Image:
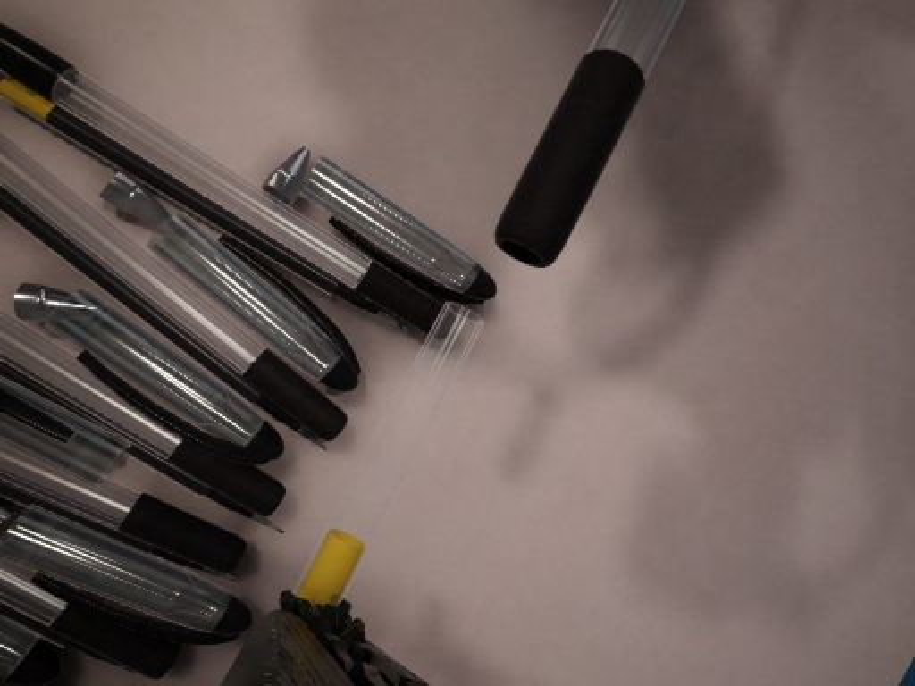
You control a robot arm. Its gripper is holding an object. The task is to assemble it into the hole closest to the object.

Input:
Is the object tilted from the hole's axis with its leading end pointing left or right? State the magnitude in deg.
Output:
0 degrees
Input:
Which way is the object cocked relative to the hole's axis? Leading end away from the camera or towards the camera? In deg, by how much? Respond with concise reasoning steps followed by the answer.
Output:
If it were straight, the object would be seen about 84° from end-on
It's seen about 77° from end-on
Its tail end leans 84 - 77 = 7° towards the camera, so its leading end points away from the camera
=> Away, 7 degrees
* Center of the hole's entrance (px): (521, 252)
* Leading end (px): (464, 312)
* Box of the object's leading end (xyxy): [445, 301, 483, 323]
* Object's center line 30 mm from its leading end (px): (352, 530)
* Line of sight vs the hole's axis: 76 degrees
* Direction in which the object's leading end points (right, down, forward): [0.45, -0.88, 0.18]
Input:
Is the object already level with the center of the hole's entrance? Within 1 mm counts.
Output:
No
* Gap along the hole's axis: 10.9 mm
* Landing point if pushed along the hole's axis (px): (502, 238)
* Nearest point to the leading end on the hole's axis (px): (484, 324)
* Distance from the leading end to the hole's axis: 3.5 mm
